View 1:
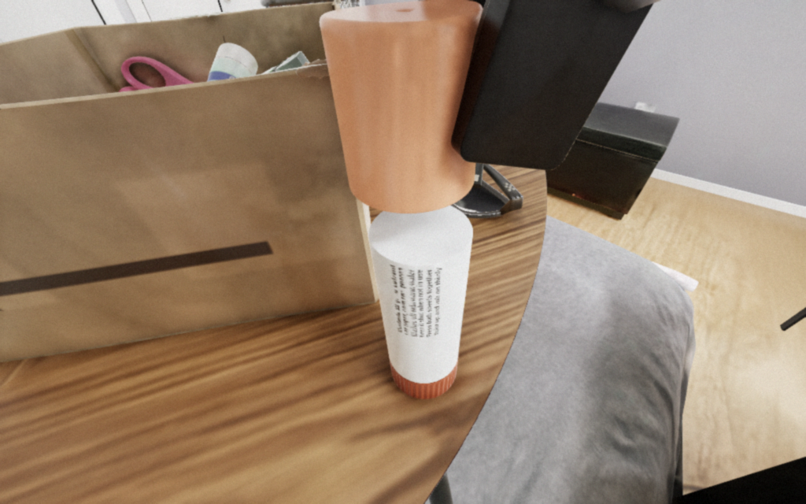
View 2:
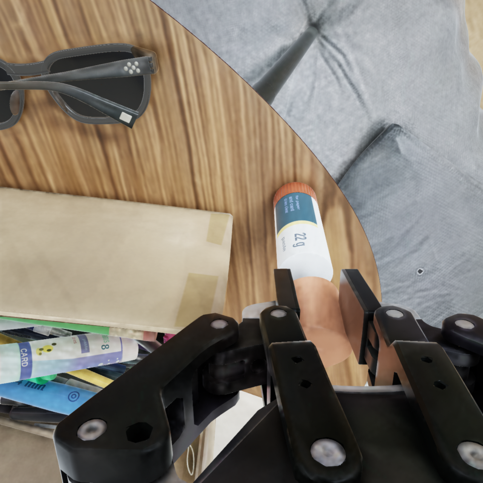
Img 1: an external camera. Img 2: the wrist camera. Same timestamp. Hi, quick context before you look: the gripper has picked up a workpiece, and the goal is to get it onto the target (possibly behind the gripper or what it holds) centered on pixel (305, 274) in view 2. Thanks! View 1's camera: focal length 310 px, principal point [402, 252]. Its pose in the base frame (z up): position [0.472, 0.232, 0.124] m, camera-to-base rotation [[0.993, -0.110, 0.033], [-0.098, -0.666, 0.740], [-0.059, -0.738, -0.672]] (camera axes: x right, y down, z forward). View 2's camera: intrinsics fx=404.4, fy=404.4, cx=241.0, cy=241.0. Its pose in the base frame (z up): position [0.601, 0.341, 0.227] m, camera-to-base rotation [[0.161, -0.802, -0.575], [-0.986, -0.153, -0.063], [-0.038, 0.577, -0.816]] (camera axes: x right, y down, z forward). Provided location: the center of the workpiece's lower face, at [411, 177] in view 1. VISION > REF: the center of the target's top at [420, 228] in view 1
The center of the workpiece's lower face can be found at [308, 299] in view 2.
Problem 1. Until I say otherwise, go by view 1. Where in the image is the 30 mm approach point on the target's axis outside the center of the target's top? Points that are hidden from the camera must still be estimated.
[416, 106]
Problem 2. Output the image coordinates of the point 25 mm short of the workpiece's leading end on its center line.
[406, 45]
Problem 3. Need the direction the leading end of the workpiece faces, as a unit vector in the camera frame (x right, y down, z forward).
[0.05, 0.72, 0.69]
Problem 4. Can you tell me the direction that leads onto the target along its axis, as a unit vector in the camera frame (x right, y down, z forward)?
[0.06, 0.74, 0.67]
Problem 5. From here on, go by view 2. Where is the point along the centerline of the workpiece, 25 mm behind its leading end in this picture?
[316, 341]
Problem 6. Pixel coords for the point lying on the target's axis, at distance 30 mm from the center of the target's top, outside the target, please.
[311, 319]
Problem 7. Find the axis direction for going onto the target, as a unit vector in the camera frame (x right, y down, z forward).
[0.04, -0.58, 0.82]
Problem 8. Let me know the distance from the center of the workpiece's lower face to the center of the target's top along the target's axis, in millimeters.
15.3 mm
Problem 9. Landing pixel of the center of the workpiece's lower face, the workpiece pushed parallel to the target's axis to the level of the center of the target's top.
[305, 277]
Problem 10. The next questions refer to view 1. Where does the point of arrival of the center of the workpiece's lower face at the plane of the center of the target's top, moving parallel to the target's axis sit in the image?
[413, 230]
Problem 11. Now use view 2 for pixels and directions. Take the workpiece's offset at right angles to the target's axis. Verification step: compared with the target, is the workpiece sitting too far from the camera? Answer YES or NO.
YES
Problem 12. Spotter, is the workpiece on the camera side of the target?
No
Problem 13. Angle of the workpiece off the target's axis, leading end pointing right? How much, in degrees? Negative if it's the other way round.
-1
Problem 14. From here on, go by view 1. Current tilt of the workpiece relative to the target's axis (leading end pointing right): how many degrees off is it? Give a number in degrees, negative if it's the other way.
0
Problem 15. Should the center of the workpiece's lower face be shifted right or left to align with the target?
Right
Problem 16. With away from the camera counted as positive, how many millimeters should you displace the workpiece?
0.9 mm
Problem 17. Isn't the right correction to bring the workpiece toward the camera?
No
